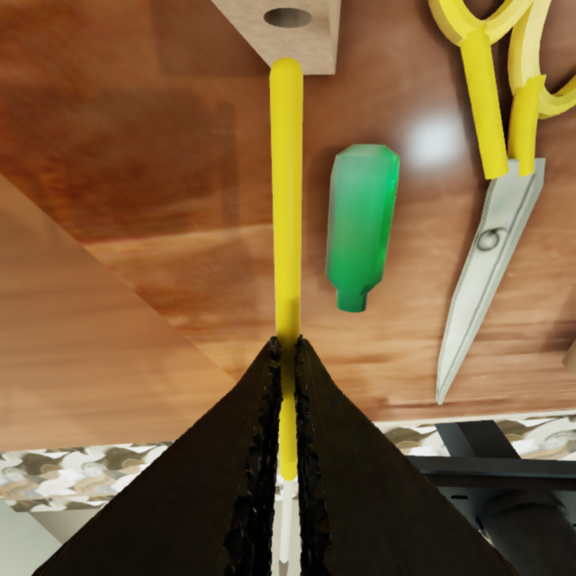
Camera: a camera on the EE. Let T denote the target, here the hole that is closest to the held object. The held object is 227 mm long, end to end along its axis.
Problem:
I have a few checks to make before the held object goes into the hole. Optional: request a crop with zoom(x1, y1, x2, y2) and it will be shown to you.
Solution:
zoom(150, 0, 410, 260)
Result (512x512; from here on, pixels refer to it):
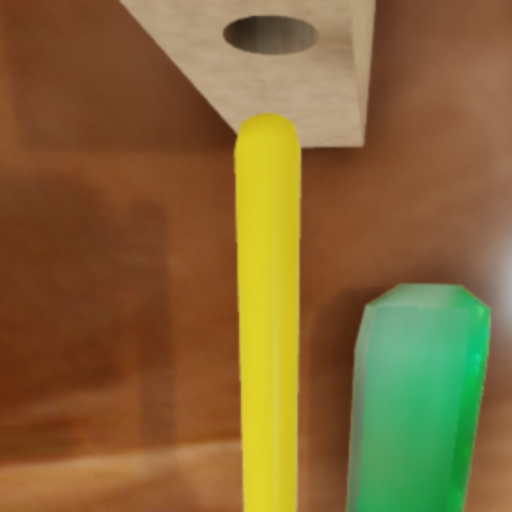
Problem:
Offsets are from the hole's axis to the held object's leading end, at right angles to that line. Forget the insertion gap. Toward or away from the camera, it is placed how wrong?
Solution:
Too much toward the camera
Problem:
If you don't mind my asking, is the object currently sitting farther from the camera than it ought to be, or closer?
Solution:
closer
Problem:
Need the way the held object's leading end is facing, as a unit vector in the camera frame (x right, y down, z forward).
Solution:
[0.01, -0.93, -0.37]
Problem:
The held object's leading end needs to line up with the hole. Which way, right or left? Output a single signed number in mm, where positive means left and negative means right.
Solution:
-0.3
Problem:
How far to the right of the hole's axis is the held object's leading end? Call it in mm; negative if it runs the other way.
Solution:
-0.3
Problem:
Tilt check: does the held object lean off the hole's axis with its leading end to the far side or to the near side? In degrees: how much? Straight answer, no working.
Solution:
far side, 5°
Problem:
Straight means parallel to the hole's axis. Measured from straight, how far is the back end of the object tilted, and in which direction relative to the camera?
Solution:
5°, toward the camera
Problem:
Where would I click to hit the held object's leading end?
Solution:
(267, 119)
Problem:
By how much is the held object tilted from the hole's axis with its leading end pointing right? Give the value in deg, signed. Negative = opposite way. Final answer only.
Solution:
-1
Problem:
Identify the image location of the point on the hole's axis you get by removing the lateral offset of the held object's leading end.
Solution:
(269, 123)
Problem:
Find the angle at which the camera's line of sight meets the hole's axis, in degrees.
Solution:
73°
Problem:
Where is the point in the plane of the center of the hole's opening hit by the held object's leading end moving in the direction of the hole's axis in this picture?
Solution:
(268, 28)
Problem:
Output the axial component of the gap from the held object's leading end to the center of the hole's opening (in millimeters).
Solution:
8.0 mm
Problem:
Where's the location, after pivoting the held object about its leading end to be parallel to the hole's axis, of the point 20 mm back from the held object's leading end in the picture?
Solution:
(265, 305)
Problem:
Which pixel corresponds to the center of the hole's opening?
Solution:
(271, 36)
